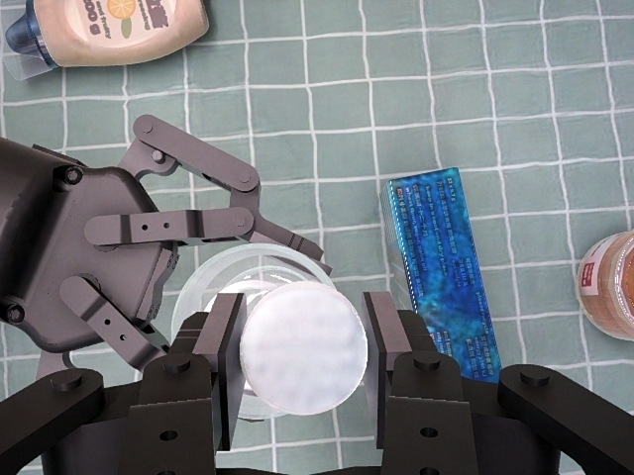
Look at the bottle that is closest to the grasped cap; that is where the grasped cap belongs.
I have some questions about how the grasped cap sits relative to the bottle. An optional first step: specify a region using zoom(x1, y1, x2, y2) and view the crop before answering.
zoom(150, 145, 480, 475)
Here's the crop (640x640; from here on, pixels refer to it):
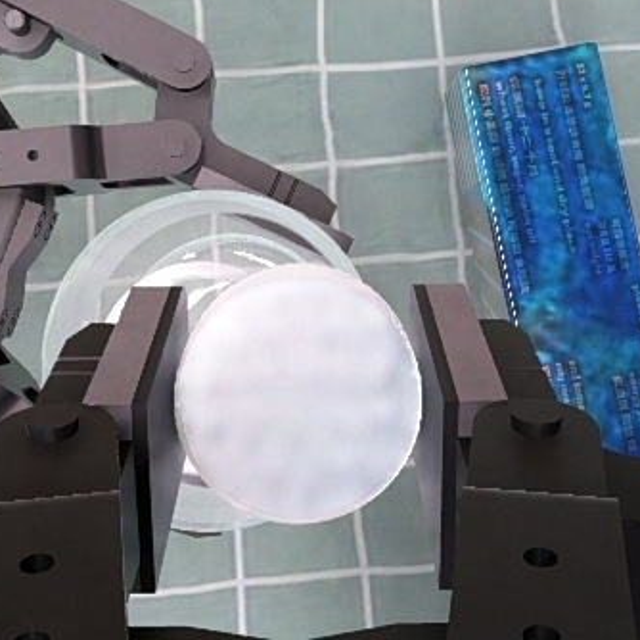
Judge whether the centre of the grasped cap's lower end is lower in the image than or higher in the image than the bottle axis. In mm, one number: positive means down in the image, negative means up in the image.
+0.7
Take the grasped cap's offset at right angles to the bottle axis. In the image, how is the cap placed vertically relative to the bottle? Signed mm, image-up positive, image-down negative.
-0.7 mm
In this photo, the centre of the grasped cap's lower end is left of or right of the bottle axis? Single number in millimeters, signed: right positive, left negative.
+14.1
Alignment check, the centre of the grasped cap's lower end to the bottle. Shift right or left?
Left
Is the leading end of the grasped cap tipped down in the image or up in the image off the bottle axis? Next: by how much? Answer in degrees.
Up, 10°
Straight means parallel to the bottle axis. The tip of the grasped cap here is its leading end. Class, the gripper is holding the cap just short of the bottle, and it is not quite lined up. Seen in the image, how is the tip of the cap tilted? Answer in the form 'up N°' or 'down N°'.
up 10°
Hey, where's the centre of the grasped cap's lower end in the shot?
(298, 378)
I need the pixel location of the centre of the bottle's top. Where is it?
(193, 370)
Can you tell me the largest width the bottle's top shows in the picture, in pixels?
196 px
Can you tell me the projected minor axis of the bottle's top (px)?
192 px
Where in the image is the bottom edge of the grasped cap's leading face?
(298, 493)
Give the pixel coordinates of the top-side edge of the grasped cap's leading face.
(298, 262)
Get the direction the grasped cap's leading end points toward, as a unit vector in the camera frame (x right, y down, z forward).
[-0.02, -0.06, 1.00]
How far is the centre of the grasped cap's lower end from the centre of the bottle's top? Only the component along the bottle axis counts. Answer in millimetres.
Unclear when looking along the axis: probably 0 to 10 mm. A side view would help.
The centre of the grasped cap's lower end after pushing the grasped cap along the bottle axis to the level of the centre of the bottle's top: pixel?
(297, 376)
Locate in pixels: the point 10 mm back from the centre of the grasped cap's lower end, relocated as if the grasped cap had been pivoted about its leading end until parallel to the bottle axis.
(299, 382)
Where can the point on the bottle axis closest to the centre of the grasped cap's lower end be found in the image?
(189, 373)
